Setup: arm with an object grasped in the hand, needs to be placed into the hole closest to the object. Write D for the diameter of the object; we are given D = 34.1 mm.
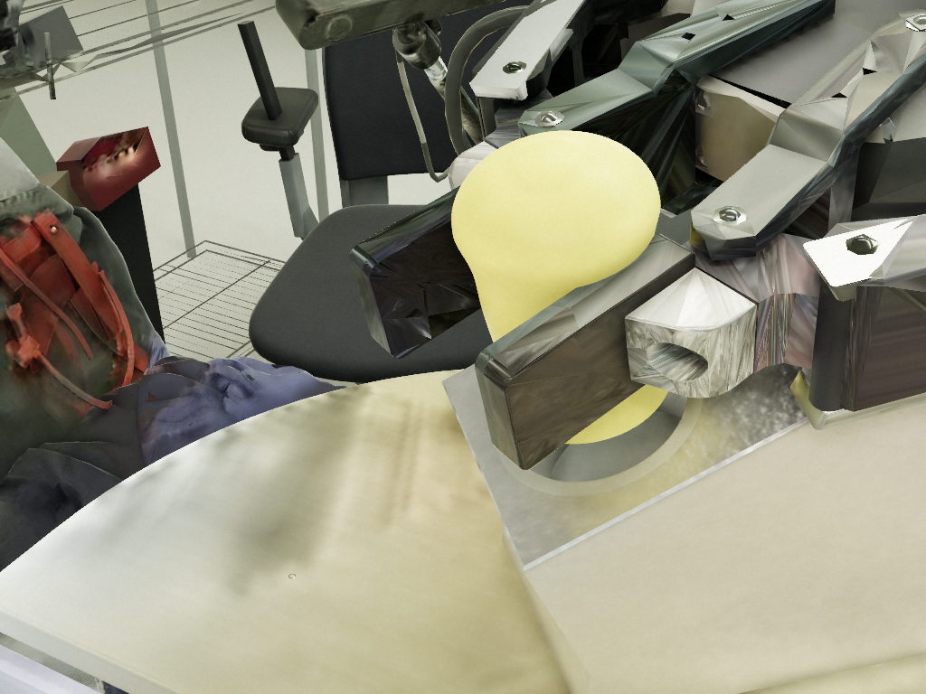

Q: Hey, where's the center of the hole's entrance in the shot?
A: x=595, y=407
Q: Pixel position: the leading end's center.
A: x=579, y=372
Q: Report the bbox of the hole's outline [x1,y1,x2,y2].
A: [510, 340, 687, 481]
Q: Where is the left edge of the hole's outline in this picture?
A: x=512, y=446
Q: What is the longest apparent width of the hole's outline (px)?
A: 186 px
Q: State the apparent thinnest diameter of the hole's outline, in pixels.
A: 129 px
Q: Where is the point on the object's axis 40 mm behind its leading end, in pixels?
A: x=553, y=204
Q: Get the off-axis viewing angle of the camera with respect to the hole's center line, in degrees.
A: 46°
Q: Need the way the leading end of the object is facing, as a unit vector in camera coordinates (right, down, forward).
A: [0.18, 0.68, 0.71]
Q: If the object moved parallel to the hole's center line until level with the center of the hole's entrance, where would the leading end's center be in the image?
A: x=595, y=405
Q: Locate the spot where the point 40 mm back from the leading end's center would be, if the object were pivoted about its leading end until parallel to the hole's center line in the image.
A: x=499, y=205
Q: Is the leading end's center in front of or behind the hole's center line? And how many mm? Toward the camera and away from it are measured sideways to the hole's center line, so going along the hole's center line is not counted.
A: behind, 0.5 mm
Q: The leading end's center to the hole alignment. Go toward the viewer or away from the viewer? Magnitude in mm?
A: toward, 0.5 mm
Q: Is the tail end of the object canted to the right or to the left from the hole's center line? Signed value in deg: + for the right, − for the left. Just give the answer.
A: 11
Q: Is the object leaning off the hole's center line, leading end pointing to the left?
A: yes
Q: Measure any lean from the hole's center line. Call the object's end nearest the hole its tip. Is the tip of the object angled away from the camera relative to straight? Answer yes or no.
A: yes
